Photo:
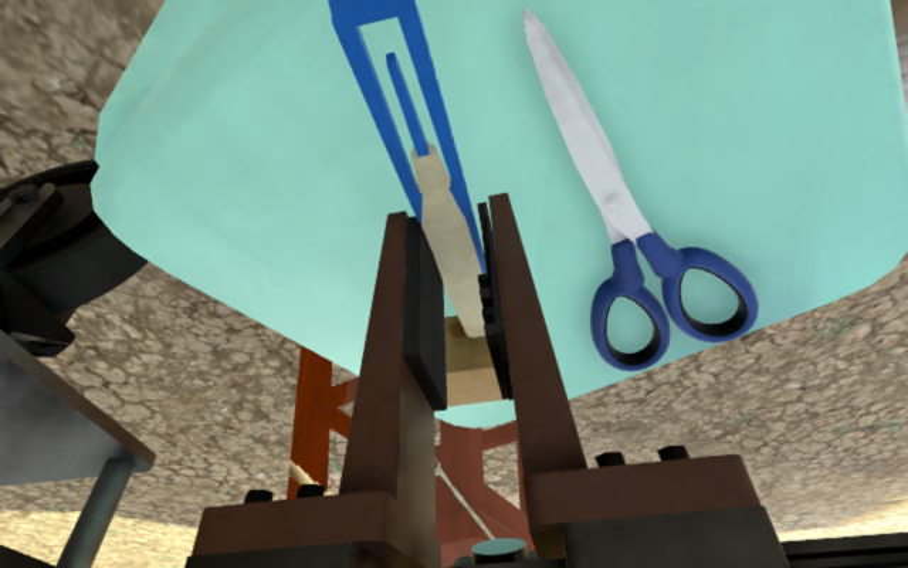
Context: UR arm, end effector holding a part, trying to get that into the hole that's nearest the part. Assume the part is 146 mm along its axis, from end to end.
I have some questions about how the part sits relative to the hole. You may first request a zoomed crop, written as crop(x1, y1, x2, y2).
crop(400, 260, 550, 410)
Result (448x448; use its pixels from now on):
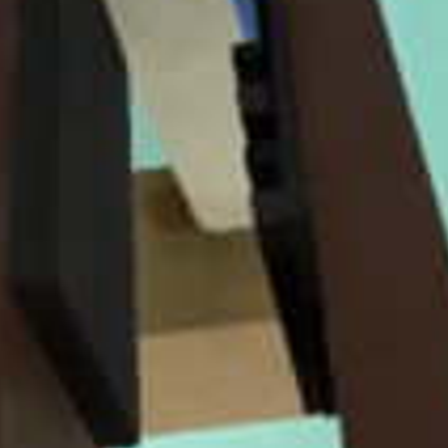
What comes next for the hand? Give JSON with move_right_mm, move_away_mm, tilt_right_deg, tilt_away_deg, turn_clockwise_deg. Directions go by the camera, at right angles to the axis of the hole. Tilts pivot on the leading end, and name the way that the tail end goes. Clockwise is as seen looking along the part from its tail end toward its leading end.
{"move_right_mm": -6.3, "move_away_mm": 3.3, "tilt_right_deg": 5, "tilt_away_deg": 5, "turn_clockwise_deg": 0}
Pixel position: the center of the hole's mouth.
(198, 204)
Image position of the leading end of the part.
(252, 213)
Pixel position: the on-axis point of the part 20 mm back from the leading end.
(229, 149)
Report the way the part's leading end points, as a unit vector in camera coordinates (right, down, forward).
[0.18, 0.43, 0.88]
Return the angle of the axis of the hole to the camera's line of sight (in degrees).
26
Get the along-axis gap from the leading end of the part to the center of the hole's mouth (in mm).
2.6
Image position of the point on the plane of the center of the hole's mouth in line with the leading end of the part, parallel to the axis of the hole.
(253, 222)
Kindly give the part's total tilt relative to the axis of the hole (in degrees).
7
